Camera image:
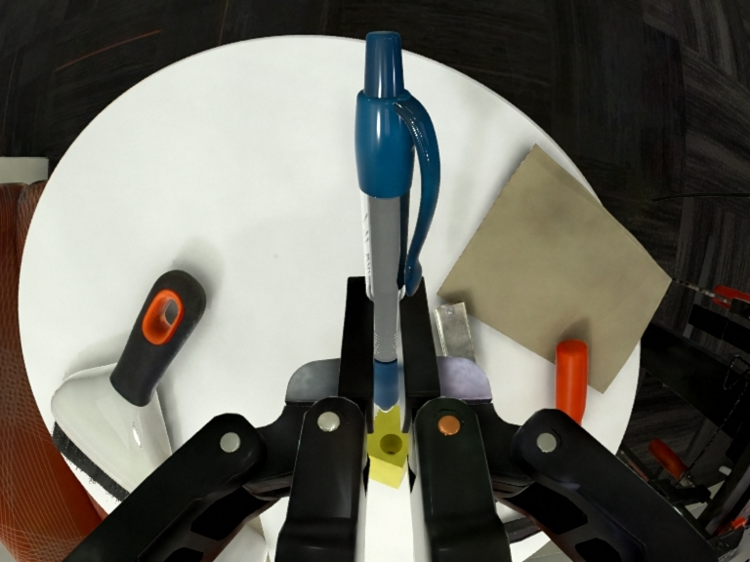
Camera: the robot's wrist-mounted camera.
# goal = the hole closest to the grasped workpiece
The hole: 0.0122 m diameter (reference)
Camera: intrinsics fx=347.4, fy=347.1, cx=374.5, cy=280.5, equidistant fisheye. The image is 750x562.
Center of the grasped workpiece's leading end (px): (385, 408)
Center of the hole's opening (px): (391, 443)
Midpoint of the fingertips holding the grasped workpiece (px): (385, 301)
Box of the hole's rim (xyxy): [379, 433, 402, 454]
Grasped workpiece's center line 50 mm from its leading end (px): (386, 355)
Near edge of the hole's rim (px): (390, 454)
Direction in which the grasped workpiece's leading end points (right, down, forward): [0.02, 0.66, 0.75]
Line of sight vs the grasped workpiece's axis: 21°
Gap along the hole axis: 33.9 mm
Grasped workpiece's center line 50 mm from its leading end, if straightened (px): (386, 339)
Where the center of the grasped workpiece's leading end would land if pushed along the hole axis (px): (384, 437)
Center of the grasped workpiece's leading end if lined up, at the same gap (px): (392, 416)
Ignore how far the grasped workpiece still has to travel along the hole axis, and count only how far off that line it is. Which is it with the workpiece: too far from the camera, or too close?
Too far from the camera, 3.8 mm.
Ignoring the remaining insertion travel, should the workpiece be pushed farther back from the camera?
No.
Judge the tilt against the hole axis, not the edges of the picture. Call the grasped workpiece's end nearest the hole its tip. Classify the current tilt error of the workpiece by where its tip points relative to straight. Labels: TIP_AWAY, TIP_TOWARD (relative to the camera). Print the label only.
TIP_AWAY
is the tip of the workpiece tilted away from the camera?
yes
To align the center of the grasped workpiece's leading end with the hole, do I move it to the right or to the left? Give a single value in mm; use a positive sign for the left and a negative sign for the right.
-3.5
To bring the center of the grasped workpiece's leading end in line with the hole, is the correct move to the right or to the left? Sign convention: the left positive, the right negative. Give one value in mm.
-3.5
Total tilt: 7°
